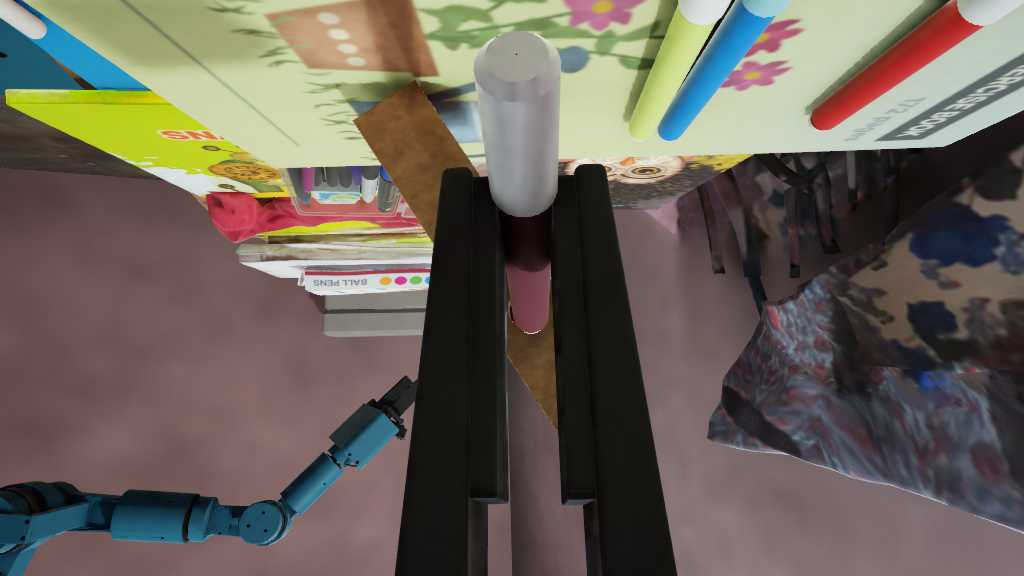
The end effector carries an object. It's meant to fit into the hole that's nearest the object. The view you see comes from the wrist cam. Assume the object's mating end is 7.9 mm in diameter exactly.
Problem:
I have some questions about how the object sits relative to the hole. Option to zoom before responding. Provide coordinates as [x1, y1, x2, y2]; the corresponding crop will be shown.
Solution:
[470, 260, 590, 380]
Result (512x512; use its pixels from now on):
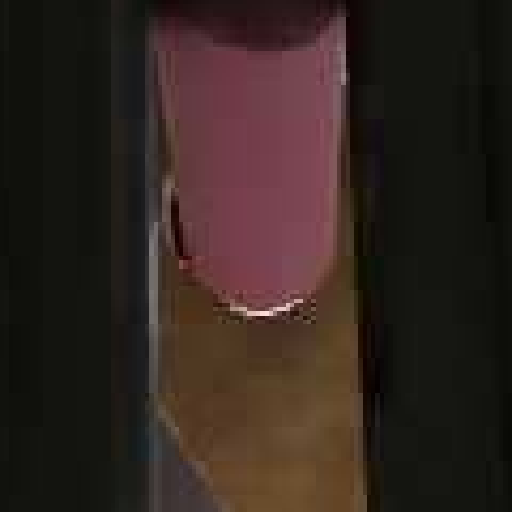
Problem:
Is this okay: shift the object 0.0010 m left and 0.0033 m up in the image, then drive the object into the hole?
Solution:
No. Swing the object's tail end 15 degrees down in the image, pivoting on its leading end. Then make that move, and guide it straight in.
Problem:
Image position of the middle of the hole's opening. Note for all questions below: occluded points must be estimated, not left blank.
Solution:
x=243, y=207
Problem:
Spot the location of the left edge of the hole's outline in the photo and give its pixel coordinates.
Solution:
x=160, y=207
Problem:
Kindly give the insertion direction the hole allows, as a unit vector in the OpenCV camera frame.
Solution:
[0.03, 0.09, 1.00]
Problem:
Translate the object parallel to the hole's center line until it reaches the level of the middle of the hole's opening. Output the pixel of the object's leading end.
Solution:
x=261, y=267
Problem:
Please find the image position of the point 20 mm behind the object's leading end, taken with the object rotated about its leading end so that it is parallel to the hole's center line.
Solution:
x=262, y=252
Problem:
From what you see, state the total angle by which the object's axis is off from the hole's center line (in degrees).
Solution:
15
